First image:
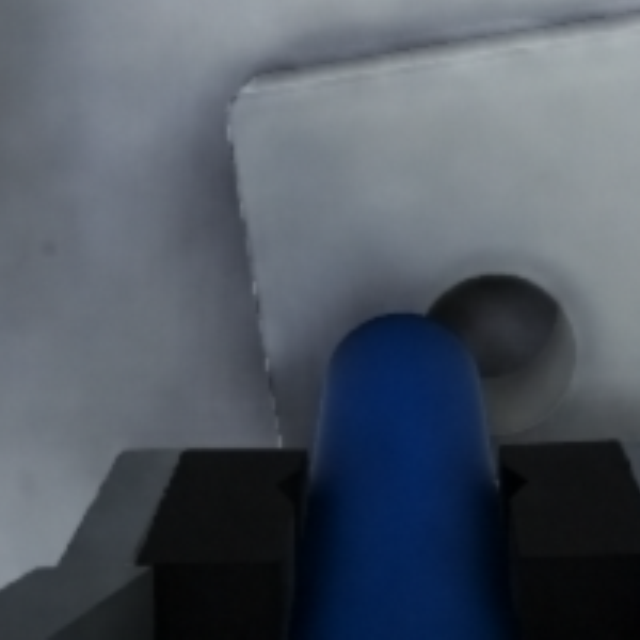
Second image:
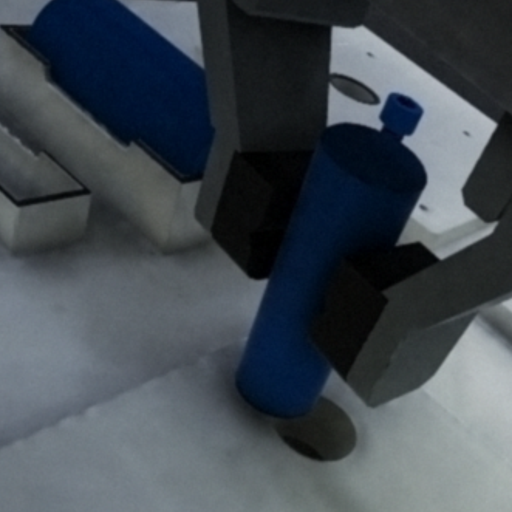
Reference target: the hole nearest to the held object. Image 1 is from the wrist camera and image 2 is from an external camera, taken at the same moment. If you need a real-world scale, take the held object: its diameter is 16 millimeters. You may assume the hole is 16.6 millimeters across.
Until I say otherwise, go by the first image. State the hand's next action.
Swing the held object's back end 4° nearer to the camera, pivoting on its leading end. Shift the held object 0.0100 m to the right and 0.0017 m nearer to the camera. Then slide it straight in.
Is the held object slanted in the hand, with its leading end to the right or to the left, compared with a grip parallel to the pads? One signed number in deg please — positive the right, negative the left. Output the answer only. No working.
-1
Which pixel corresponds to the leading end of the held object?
[401, 385]
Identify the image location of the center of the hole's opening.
[495, 355]
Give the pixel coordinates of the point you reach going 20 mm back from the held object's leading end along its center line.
[402, 509]
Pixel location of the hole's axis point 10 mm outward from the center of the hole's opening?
[504, 399]
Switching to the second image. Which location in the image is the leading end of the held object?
[276, 386]
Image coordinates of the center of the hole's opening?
[315, 424]
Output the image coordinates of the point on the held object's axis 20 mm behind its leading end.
[310, 308]
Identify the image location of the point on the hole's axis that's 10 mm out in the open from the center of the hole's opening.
[335, 388]
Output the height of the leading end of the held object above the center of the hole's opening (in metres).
0.0013 m
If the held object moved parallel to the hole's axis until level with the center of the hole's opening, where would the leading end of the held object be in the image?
[273, 391]
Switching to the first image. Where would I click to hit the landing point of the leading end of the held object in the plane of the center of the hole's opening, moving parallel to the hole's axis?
[402, 379]
